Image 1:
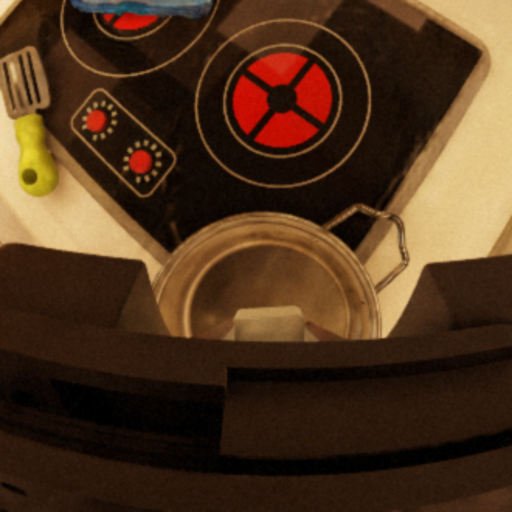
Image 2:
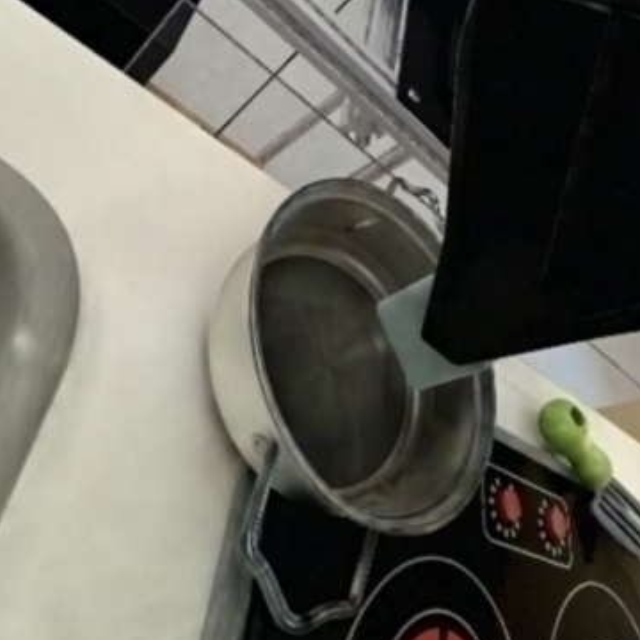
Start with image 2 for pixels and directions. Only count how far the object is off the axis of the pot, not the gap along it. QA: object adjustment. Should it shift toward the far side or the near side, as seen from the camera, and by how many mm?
Far side, 6.6 mm
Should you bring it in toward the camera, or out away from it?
Out away from it
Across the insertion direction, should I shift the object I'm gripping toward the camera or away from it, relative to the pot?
I should shift it away from the camera.
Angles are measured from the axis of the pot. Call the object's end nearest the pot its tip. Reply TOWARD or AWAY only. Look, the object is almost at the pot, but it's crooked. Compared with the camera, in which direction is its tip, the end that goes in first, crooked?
AWAY
